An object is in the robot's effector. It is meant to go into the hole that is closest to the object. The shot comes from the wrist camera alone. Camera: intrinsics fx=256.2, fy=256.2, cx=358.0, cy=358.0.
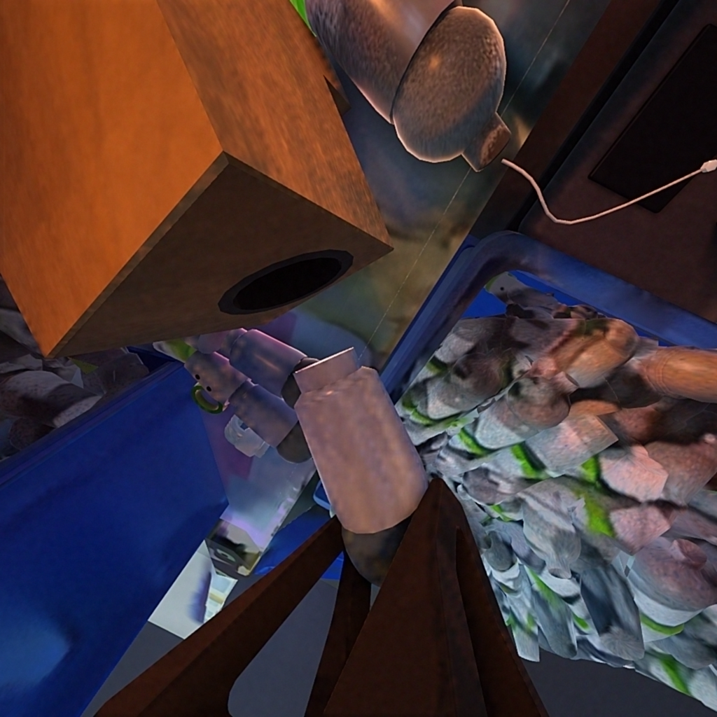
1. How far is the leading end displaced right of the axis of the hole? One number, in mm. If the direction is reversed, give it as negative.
0.2
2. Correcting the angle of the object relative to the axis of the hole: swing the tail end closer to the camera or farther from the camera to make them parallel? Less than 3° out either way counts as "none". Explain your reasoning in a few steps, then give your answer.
If it were straight, the object would be seen about 91° from end-on
It's seen about 91° from end-on
Its tail end leans 91 - 91 = 0°
=> none
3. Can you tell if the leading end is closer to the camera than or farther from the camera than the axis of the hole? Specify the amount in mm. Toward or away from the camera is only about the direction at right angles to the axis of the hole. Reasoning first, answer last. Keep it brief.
Leading end at (323, 360), hole at (290, 286)
Gap along the axis ≈ 24.8 mm
Pushed straight in, it lands at (293, 291)
Its miss has a component of 5.8 px farther from the camera
Scale that way ≈ 0.89 px/mm
Offset = 5.8 / 0.89 = 6.5 mm
=> Farther, 6.5 mm
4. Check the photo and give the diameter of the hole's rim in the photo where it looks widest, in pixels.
115 px
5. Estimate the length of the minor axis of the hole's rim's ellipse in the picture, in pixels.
35 px
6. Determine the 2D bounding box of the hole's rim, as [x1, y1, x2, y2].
[232, 257, 341, 309]
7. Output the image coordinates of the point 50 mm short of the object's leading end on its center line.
(381, 491)
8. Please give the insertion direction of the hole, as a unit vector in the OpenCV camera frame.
[-0.40, -0.92, -0.07]
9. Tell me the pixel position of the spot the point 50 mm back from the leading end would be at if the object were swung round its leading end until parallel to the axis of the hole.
(381, 491)
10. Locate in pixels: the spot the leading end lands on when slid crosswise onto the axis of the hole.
(323, 360)
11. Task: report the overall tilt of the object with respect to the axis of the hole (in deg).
0°
